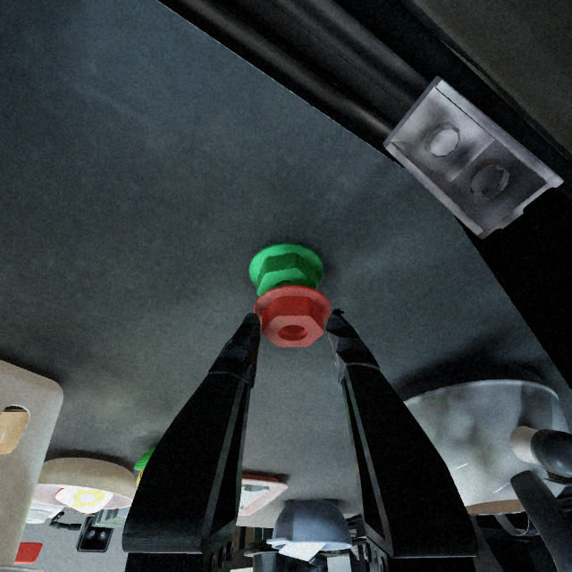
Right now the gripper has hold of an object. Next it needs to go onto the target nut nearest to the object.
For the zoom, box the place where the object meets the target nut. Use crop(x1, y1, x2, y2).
crop(240, 230, 360, 350)
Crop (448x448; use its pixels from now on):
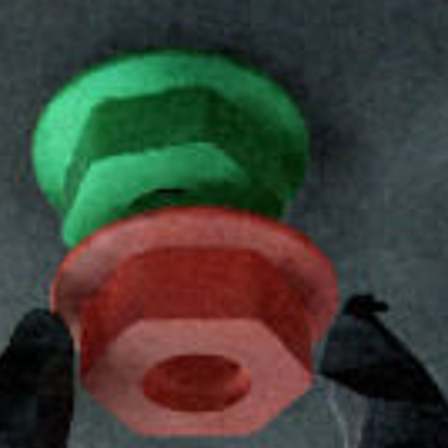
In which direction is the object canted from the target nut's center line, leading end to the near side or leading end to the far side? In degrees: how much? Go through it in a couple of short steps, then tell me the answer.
If it were straight, the object would be seen about 50° from end-on
It's seen about 53° from end-on
Its rear end leans 53 - 50 = 3° to the far side, so its leading end points to the near side
=> near side, 3°
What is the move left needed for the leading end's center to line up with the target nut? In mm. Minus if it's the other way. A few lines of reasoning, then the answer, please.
Leading end at [194, 294], target nut at [172, 225]
Gap along the axis ≈ 3.5 mm
Pushed straight on, it lands at [193, 273]
Its miss has a component of 19.4 px right
Scale that way ≈ 8.35 px/mm
Offset = 19.4 / 8.35 = 2.3 mm
=> 2.3
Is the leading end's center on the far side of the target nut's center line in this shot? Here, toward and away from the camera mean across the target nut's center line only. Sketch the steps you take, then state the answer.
Leading end at [194, 294], target nut at [172, 225]
Gap along the axis ≈ 3.5 mm
Pushed straight on, it lands at [193, 273]
Its miss has a component of 48.6 px to the far side
Scale that way ≈ 5.59 px/mm
Offset = 48.6 / 5.59 = 8.7 mm
=> yes
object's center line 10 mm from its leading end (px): [196, 363]
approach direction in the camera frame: [-0.01, -0.71, 0.70]
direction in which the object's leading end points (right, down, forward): [-0.01, -0.75, 0.66]
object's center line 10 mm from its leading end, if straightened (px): [196, 361]
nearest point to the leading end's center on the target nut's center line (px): [173, 246]
